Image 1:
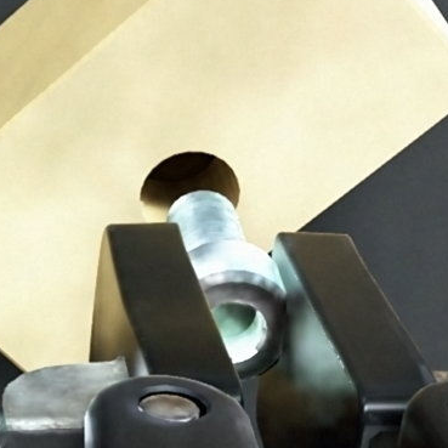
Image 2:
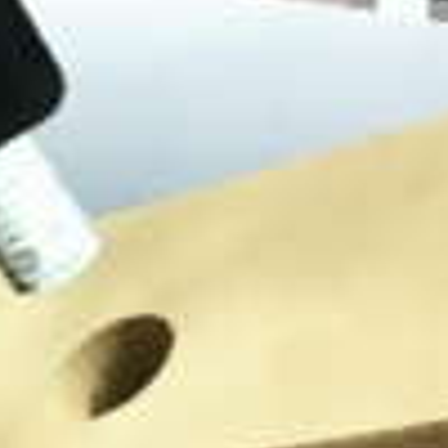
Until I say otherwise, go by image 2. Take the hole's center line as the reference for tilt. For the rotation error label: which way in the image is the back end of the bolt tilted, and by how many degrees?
Right, 4°

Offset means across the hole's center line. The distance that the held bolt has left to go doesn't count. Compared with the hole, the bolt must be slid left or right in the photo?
Left

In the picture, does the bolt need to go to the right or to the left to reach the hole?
It needs to go to the left.

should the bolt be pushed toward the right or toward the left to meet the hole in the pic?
toward the left

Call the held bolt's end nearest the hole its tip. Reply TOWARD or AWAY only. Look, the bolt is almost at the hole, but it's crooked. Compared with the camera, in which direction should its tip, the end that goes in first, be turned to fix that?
AWAY

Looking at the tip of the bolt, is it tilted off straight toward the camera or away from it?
Toward
